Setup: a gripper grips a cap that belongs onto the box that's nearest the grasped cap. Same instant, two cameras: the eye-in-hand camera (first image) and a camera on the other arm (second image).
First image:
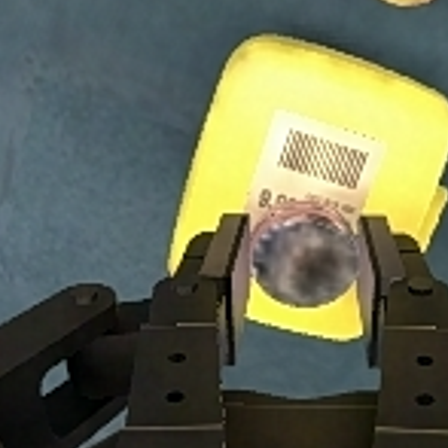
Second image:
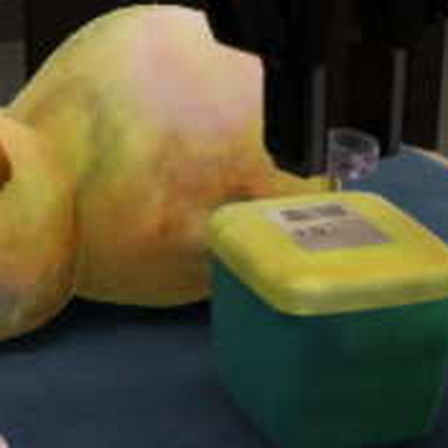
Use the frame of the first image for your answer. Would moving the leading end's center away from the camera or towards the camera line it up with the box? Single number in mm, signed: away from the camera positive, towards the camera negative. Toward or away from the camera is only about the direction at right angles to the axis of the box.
-1

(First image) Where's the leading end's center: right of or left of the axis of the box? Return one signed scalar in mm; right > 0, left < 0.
-1
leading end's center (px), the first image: x=303, y=248
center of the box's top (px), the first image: x=307, y=209
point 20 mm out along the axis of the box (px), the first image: x=308, y=238
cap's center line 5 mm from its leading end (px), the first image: x=303, y=258
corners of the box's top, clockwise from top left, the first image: x=247, y=61, x=445, y=126, x=357, y=334, x=180, y=283
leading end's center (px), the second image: x=335, y=164
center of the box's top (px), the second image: x=332, y=227
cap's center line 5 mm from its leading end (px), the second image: x=337, y=150
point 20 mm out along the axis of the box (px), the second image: x=335, y=172
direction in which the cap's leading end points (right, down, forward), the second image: [-0.02, 0.82, 0.58]
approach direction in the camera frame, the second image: [0.00, 0.85, 0.52]
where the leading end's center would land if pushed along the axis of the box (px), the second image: x=332, y=229
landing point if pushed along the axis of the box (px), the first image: x=302, y=213

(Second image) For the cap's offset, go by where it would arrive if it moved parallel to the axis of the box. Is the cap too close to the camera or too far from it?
Too close
